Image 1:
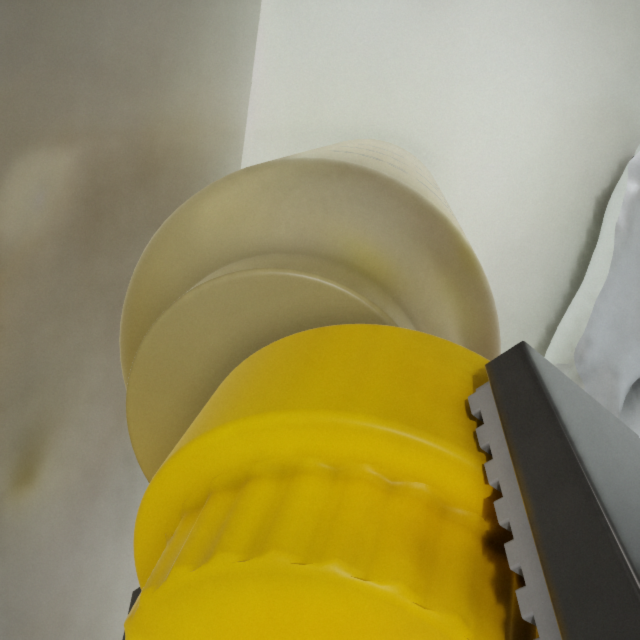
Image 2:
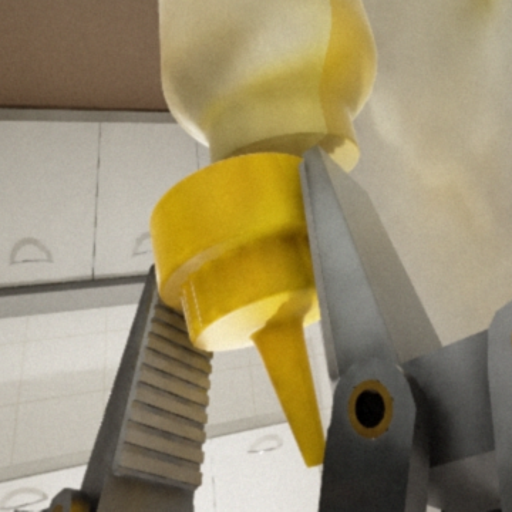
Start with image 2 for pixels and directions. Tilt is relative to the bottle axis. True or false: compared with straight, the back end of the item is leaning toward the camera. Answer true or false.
true
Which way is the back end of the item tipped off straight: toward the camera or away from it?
The back end is tipped toward the camera.
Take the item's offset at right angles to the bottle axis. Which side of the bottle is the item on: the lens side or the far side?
the lens side
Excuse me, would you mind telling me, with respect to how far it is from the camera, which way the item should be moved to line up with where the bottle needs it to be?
Farther from the camera
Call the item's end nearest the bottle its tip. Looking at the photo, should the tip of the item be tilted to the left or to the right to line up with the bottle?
To the right.
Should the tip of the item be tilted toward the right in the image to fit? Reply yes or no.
yes
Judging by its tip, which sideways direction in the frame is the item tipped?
Left
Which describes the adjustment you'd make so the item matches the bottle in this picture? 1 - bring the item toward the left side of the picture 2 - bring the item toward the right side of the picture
2
